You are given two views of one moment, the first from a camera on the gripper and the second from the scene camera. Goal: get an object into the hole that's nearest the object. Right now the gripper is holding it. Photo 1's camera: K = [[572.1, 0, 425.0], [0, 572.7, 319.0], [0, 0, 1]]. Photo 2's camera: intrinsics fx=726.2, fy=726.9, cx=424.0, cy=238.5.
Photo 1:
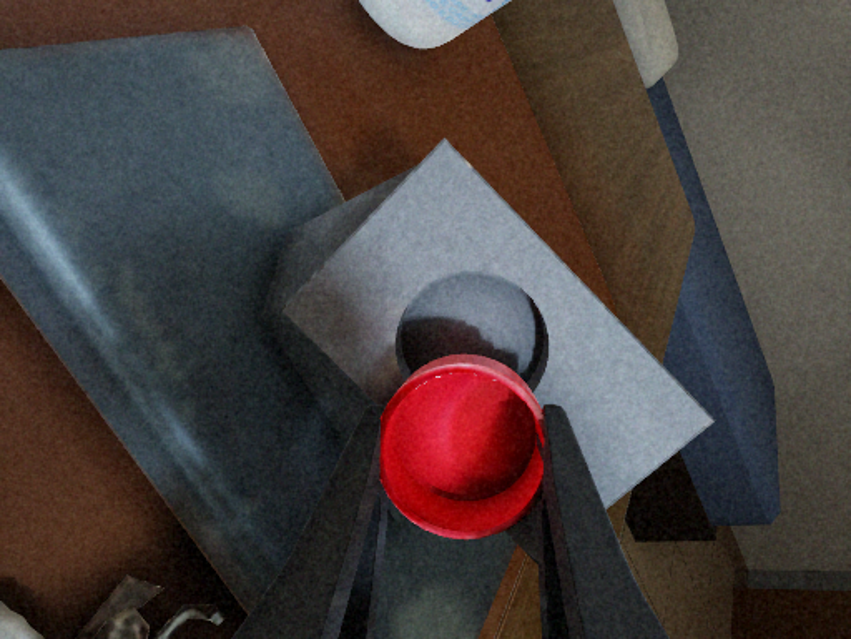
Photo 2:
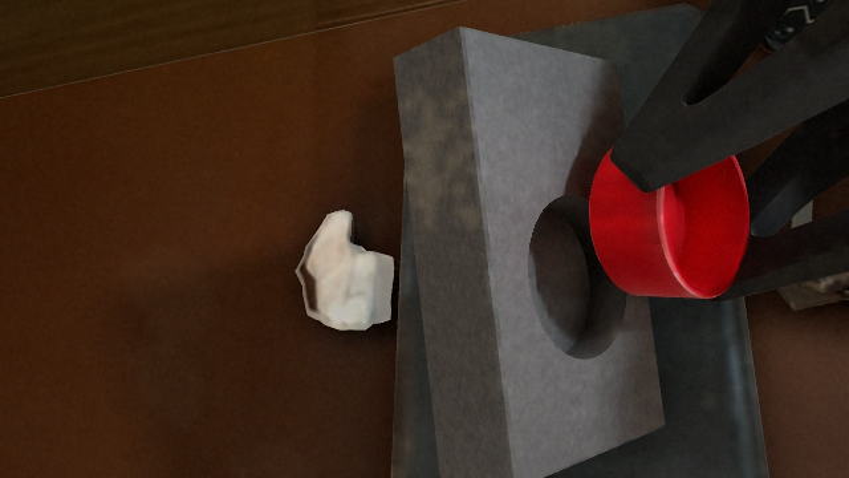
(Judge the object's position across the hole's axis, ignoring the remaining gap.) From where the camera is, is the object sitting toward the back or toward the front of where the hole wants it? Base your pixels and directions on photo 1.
back

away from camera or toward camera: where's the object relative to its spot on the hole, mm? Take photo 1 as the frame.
away from camera, 15.3 mm

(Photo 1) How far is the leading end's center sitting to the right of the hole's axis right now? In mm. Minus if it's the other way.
-0.6

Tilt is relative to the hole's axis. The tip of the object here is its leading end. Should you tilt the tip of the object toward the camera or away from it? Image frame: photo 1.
toward
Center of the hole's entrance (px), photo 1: (471, 347)
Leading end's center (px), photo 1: (465, 429)
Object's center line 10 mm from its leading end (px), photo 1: (463, 444)
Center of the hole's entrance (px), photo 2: (581, 276)
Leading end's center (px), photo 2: (634, 217)
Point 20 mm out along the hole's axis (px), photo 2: (677, 265)
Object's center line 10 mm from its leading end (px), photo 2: (680, 214)
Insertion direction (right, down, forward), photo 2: [-0.67, 0.13, 0.73]
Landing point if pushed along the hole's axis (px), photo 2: (607, 222)
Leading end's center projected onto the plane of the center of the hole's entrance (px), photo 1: (465, 418)

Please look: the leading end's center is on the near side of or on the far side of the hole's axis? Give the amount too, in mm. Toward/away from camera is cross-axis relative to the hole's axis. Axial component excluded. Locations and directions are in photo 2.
11.7 mm to the far side

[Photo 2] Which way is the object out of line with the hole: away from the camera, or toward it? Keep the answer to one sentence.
It is out of line away from the camera.
